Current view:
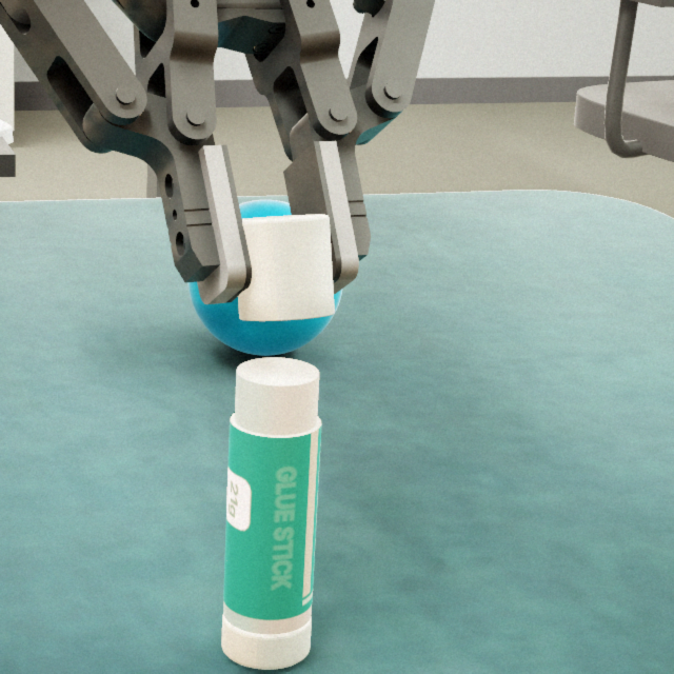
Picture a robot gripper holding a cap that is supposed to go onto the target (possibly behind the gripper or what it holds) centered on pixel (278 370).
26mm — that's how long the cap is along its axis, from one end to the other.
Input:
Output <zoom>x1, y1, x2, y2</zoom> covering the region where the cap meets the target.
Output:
<zoom>170, 180, 420, 430</zoom>
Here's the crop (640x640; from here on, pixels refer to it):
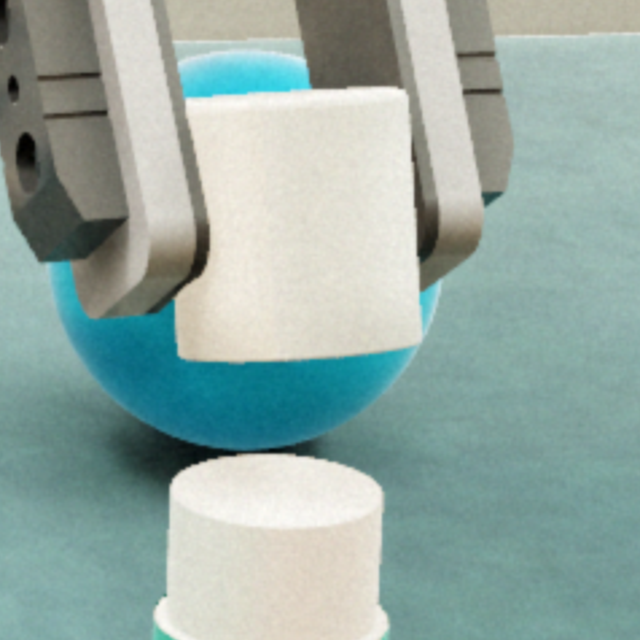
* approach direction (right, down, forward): [-0.06, 0.94, 0.32]

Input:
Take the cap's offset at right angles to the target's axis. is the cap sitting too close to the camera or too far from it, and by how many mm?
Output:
too far from the camera, 3.0 mm

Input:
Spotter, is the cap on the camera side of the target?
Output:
No

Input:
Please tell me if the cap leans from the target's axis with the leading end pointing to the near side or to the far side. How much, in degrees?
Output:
near side, 13°

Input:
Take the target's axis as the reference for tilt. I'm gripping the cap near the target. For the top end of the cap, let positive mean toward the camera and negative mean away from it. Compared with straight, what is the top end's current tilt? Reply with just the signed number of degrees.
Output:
-13
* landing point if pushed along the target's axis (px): (293, 479)
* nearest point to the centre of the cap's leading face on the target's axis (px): (283, 357)
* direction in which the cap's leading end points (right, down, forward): [0.06, 0.99, 0.10]
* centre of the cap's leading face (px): (300, 348)
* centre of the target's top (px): (277, 488)

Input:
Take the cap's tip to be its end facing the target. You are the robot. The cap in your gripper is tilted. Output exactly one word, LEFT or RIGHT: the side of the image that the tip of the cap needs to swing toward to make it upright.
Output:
LEFT

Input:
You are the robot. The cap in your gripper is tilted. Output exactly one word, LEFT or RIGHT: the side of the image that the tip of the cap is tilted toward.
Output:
RIGHT
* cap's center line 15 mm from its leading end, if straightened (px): (307, 208)
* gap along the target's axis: 14.3 mm
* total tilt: 14°
